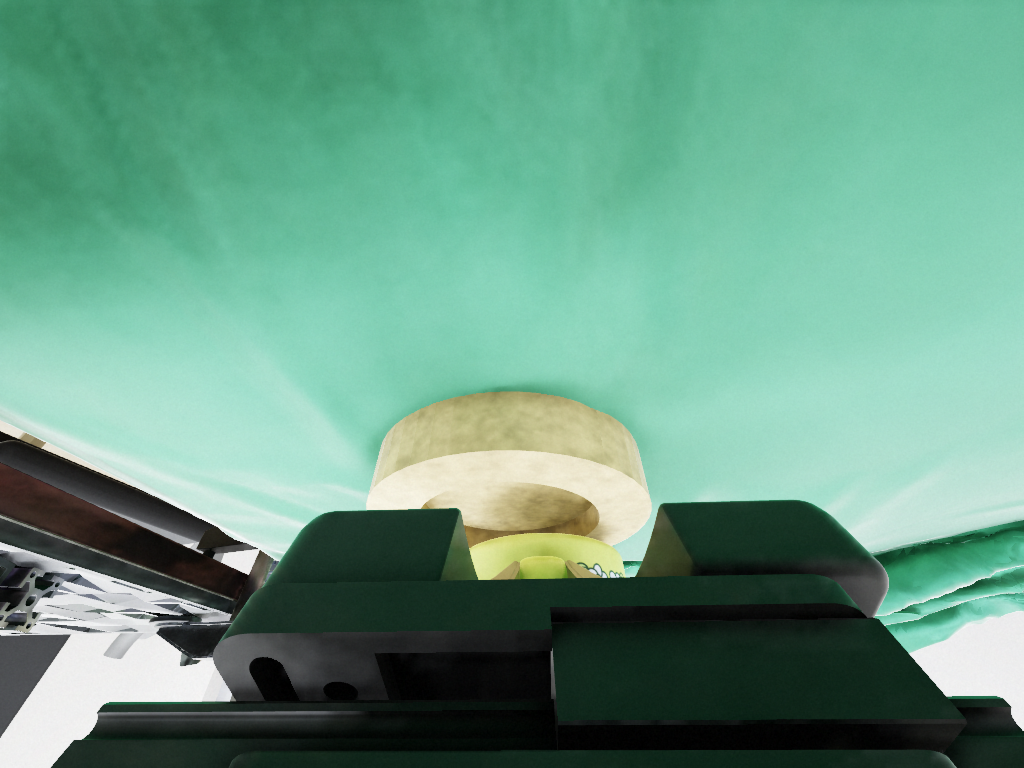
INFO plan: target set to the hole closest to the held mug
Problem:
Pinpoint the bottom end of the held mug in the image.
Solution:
(539, 560)

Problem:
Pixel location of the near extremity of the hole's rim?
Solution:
(505, 482)

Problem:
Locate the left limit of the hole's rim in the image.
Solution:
(420, 523)

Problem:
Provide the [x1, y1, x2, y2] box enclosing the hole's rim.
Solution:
[418, 482, 599, 551]

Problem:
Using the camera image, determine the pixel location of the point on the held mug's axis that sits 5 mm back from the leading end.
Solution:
(539, 570)

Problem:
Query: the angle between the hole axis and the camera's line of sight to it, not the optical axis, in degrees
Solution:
69

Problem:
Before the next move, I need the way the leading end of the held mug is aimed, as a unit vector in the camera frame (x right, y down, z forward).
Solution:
[0.00, -0.75, 0.66]

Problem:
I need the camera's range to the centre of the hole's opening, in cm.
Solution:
20.6 cm

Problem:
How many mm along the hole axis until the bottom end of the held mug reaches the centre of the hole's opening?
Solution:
12 mm

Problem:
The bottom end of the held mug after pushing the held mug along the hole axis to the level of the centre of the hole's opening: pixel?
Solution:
(538, 536)

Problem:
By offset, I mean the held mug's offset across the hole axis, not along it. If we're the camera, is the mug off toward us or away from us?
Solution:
away from us

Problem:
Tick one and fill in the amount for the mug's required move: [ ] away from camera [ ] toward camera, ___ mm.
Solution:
Toward camera, 21 mm
